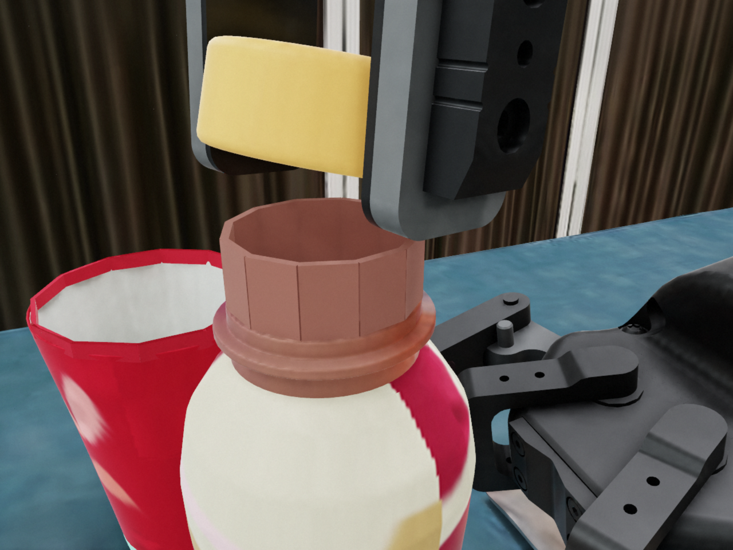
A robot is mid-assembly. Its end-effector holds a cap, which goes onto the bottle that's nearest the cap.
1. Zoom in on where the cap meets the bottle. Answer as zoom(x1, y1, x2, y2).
zoom(130, 20, 480, 370)
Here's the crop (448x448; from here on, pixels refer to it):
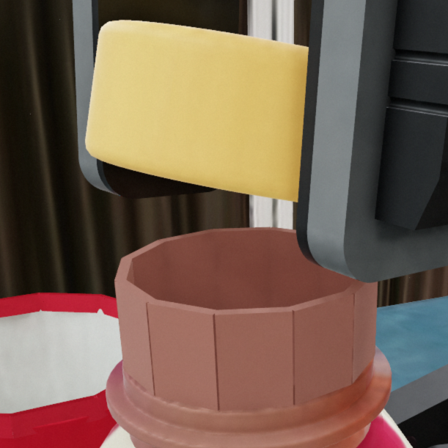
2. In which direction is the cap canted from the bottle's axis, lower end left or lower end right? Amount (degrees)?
left, 11°
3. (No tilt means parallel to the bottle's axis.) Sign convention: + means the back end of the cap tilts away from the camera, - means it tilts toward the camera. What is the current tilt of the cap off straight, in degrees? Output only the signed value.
+9
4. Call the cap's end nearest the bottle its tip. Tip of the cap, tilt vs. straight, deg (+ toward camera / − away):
9°
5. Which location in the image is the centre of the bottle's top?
(247, 262)
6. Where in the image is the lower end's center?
(241, 187)
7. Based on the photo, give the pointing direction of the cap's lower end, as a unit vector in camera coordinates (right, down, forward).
[-0.18, 0.95, 0.24]
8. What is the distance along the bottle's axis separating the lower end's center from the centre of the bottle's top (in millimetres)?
9.7 mm
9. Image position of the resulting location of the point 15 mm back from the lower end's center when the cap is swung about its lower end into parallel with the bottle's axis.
(238, 58)
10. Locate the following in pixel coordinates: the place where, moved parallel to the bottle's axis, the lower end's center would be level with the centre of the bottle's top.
(243, 262)
